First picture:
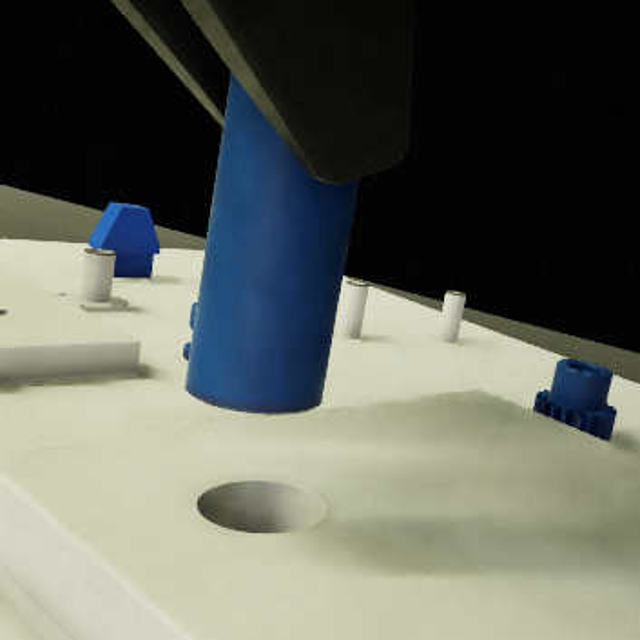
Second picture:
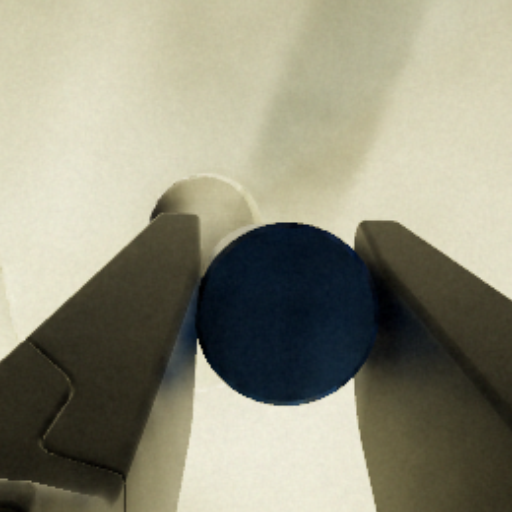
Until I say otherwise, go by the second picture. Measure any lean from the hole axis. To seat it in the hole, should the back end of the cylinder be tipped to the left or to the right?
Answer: right
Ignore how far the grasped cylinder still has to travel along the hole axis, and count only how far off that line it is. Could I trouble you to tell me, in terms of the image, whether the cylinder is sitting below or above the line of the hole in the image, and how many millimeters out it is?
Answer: Below, 6 mm
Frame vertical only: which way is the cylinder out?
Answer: Toward the bottom
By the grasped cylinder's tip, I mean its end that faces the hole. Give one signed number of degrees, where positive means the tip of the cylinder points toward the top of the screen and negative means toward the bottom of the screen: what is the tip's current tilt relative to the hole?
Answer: -2
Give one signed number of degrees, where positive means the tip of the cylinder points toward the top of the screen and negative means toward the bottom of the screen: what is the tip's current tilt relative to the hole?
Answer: -2
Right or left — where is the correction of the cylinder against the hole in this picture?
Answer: Left
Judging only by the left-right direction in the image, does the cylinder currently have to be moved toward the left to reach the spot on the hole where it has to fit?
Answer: Yes
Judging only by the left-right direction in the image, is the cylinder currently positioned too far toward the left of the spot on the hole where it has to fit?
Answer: No
